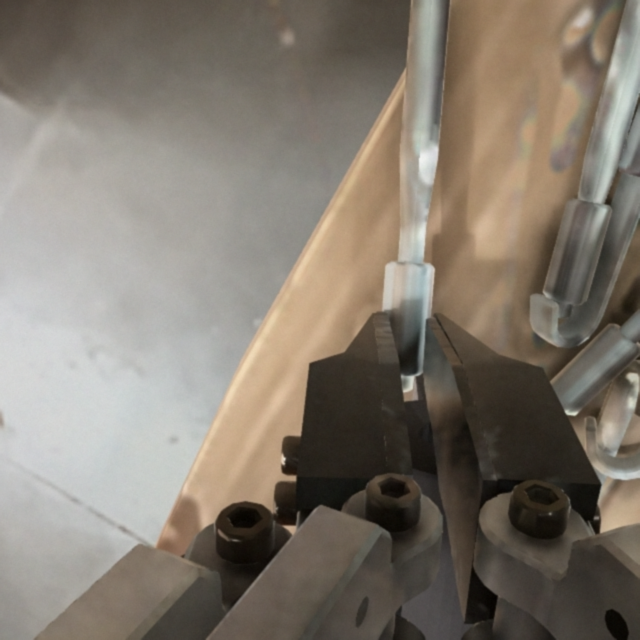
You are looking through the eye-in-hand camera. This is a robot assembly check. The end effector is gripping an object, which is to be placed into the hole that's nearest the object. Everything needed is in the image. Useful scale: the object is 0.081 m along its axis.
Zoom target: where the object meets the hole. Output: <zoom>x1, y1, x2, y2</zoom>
<zoom>250, 200, 530, 480</zoom>
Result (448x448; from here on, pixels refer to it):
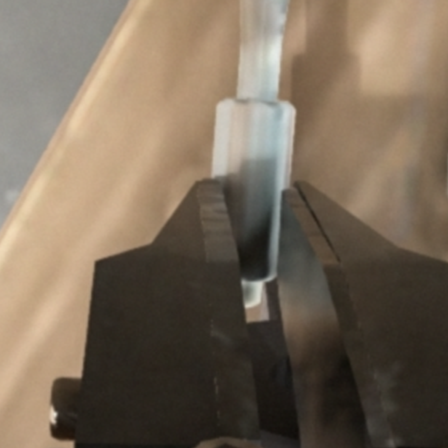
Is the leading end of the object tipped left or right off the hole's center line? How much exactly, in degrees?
Right, 1°
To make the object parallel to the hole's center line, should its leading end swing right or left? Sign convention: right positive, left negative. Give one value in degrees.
-1
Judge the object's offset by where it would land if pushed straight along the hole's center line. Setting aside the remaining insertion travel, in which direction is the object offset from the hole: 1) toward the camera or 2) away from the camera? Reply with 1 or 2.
2
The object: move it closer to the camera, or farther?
Closer
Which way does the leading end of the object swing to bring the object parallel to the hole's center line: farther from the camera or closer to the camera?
Farther
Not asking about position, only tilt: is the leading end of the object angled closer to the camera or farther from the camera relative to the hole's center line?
Closer
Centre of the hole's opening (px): (319,376)
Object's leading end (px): (240,304)
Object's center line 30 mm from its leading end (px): (261,41)
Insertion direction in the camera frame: [-0.06, 0.95, 0.31]
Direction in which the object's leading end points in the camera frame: [-0.06, 0.99, 0.15]
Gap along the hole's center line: 5.8 mm
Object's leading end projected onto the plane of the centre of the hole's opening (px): (236,350)
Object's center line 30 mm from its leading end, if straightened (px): (266,45)
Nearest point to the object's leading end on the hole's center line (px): (325,328)
